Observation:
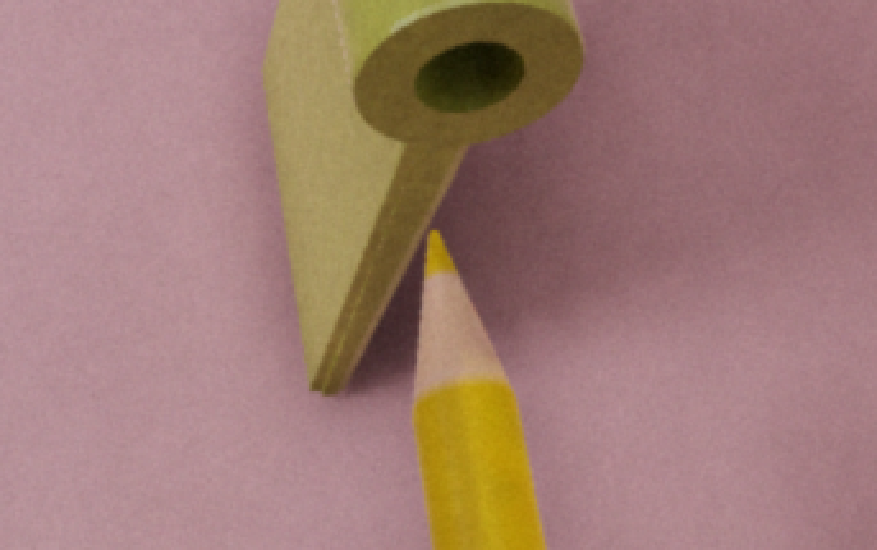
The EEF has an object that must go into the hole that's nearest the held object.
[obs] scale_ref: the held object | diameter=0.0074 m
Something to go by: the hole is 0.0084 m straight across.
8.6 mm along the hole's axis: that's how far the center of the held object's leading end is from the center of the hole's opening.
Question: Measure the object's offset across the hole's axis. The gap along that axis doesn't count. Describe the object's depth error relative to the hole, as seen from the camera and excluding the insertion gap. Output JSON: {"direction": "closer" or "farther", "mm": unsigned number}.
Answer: {"direction": "farther", "mm": 5.9}
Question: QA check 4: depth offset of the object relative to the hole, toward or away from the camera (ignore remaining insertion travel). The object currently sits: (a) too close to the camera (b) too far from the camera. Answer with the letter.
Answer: b
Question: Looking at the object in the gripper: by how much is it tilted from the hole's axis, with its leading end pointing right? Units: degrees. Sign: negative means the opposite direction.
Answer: 2
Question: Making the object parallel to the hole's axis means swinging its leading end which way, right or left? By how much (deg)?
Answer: 2° left
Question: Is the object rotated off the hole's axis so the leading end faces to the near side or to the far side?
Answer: Near side
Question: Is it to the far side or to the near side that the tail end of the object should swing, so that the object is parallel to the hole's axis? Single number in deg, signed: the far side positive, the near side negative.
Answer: -4
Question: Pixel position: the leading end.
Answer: (433, 232)
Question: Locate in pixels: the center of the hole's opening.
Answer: (469, 78)
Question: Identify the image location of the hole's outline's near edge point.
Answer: (463, 44)
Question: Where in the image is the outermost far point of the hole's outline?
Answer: (476, 110)
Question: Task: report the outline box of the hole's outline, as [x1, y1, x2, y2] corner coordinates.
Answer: [413, 42, 525, 112]
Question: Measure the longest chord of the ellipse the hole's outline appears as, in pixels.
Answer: 113
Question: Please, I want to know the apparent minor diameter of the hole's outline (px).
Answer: 67
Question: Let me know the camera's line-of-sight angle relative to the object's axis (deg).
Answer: 63
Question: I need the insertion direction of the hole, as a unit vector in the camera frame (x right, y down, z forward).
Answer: [-0.20, -0.78, 0.60]
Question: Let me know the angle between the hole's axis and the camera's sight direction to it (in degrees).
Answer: 54
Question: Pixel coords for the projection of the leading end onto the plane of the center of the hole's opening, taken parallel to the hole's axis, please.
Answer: (413, 138)
